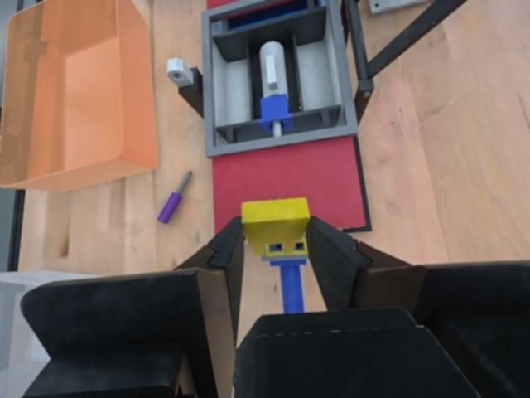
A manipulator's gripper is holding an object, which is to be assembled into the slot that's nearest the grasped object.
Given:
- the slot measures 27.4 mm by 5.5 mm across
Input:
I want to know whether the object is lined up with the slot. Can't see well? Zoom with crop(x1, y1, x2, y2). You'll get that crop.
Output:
crop(180, 160, 380, 360)
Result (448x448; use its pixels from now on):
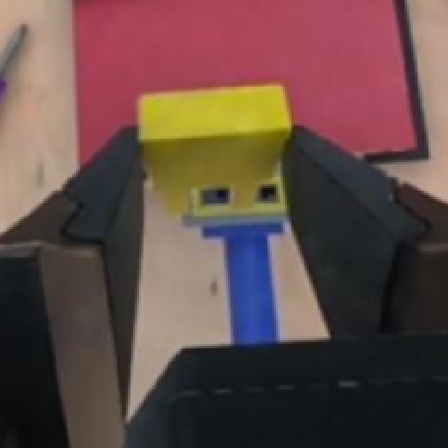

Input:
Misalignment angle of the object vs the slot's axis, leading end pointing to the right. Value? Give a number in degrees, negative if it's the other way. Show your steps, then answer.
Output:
Leading end at (208, 209)
50 mm back along its center line: (212, 135)
If it were straight, that would be at (166, 230)
The difference has a component of 40.4 px to the right
At about 4.61 px/mm, that's 40.4 / 4.61 = 8.8 mm
Its rear end leans asin(8.8 / 50) = 10° that way, so its leading end points to the left
So: -10

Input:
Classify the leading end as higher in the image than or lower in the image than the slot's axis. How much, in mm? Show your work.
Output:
Leading end at (208, 209), slot at (237, 195)
Gap along the axis ≈ 28.7 mm
Pushed straight in, it lands at (222, 202)
Its miss has a component of 6.8 px toward the bottom of the picture
Scale that way ≈ 2.87 px/mm
Offset = 6.8 / 2.87 = 2.4 mm
So: 2.4 mm lower

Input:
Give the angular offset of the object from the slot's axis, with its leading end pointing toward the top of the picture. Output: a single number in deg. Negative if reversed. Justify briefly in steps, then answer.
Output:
Leading end at (208, 209)
50 mm back along its center line: (212, 135)
If it were straight, that would be at (166, 230)
The difference has a component of 94.2 px toward the top of the picture
At about 4.81 px/mm, that's 94.2 / 4.81 = 19.6 mm
Its rear end leans asin(19.6 / 50) = 23° that way, so its leading end points toward the bottom of the picture
So: -23

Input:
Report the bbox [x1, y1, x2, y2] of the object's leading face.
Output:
[168, 201, 249, 216]
